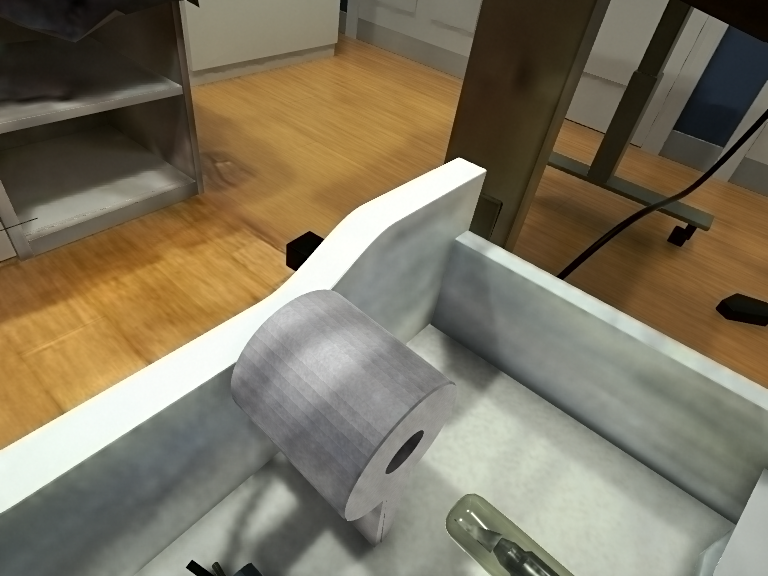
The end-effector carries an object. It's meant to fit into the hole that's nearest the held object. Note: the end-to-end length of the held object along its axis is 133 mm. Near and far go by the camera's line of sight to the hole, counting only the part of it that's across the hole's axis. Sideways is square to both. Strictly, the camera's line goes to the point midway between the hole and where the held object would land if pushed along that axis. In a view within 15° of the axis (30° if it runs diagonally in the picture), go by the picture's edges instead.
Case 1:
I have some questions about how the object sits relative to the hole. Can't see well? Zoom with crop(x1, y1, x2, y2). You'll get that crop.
crop(350, 306, 620, 576)
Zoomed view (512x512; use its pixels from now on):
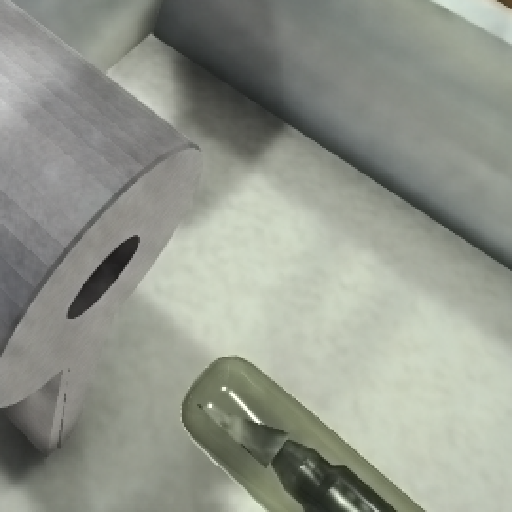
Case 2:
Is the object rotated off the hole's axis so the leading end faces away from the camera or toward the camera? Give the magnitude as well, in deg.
Away, 1°
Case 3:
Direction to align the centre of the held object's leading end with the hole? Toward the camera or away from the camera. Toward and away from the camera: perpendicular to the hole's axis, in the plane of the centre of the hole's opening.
Away
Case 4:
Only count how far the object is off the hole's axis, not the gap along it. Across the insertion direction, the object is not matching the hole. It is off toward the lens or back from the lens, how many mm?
Toward the lens, 4.7 mm.
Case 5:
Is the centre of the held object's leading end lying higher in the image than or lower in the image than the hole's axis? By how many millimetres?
Lower, 1.6 mm
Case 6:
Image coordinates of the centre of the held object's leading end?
(198, 378)
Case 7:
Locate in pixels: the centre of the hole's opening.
(104, 276)
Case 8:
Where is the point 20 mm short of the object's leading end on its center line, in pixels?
(329, 497)
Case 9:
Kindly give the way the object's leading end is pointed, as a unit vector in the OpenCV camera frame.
[-0.72, -0.51, 0.46]
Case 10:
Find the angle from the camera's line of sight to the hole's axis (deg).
77°
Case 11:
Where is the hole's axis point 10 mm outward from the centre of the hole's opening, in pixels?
(157, 324)
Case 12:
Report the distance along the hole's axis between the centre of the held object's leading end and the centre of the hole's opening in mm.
18.9 mm
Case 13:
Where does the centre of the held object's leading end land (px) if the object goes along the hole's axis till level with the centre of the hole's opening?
(91, 280)
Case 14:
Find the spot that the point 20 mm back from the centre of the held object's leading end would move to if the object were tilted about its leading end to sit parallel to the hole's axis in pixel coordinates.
(329, 497)
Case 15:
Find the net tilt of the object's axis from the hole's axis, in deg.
1°
